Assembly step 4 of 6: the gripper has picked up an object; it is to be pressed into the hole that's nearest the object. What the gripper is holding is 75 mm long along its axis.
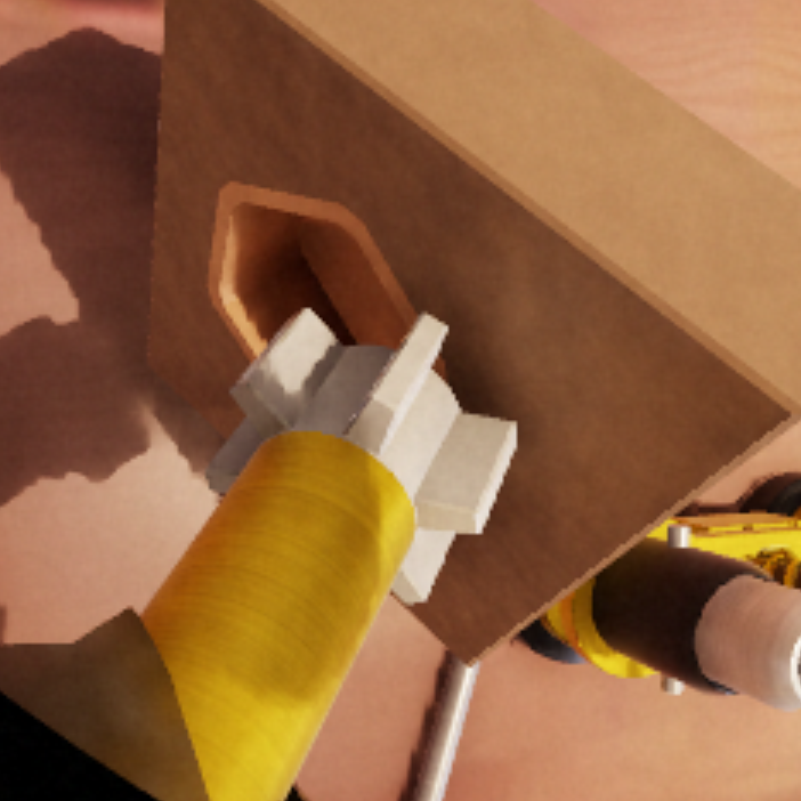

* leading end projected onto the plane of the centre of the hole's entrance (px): [420, 381]
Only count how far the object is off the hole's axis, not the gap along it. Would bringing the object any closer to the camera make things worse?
Yes
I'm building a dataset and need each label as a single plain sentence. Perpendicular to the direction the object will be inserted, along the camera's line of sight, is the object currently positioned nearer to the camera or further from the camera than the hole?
It is positioned nearer to the camera.
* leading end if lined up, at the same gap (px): [277, 357]
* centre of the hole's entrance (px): [314, 329]
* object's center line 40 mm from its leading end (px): [239, 654]
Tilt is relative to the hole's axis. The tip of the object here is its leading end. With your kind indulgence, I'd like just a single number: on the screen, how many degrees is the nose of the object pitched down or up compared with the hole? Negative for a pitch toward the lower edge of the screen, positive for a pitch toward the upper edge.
+11°
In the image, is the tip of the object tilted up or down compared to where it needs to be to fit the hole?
up
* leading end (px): [384, 413]
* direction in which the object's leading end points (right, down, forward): [0.42, -0.62, 0.66]
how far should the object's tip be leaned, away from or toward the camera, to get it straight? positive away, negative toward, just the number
-16°
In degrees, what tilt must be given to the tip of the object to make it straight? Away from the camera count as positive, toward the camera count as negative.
-16°
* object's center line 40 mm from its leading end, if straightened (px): [146, 620]
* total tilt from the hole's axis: 19°
